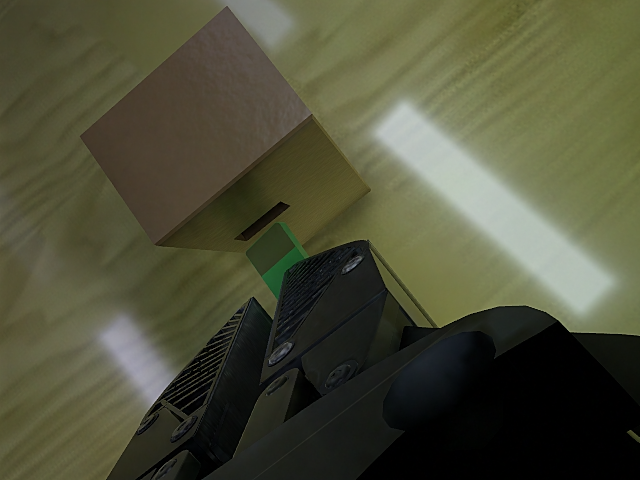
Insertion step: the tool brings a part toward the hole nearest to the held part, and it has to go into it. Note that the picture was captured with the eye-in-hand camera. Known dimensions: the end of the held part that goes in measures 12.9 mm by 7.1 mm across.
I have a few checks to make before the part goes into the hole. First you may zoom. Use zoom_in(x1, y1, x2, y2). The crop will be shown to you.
zoom_in(170, 180, 290, 300)
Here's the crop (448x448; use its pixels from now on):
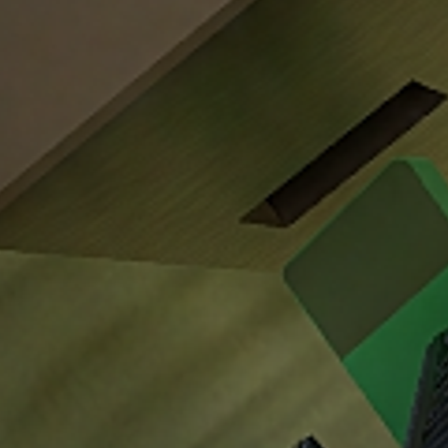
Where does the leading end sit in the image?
(349, 199)
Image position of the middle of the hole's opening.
(346, 157)
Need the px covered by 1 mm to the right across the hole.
13.3
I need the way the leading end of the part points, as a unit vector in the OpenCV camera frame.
[-0.58, -0.81, 0.06]
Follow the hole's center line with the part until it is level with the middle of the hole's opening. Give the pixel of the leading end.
(327, 169)
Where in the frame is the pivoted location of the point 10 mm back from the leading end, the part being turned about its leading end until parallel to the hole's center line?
(427, 305)
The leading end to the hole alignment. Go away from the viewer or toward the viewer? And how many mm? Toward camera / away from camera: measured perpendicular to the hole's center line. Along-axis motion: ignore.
away, 0.4 mm
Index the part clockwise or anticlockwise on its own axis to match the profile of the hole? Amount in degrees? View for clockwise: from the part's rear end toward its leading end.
clockwise, 1 degree
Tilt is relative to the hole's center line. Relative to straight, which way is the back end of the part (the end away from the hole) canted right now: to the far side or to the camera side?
Far side
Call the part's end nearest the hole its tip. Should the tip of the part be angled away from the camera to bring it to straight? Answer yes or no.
yes
